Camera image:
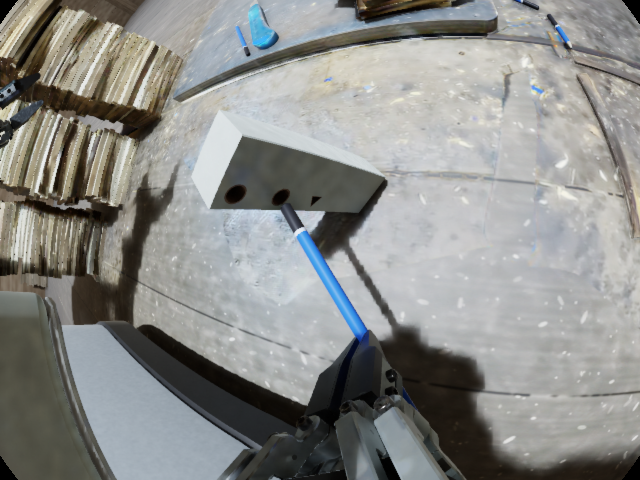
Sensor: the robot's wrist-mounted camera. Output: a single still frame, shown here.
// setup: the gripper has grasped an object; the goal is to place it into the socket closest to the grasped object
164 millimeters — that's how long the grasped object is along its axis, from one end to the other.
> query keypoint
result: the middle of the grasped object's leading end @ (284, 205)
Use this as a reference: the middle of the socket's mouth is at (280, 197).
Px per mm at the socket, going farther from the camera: 1.0

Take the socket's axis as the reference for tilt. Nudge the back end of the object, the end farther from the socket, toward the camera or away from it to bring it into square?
Toward the camera

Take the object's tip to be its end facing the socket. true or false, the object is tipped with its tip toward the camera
true
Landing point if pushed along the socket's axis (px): (282, 203)

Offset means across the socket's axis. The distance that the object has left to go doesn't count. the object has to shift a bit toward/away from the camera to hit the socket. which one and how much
toward, 6.1 mm
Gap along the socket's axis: 2.0 mm

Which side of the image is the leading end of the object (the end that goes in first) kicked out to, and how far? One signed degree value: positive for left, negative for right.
-8°

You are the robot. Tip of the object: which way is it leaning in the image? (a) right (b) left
a
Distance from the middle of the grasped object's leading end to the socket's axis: 6.2 mm
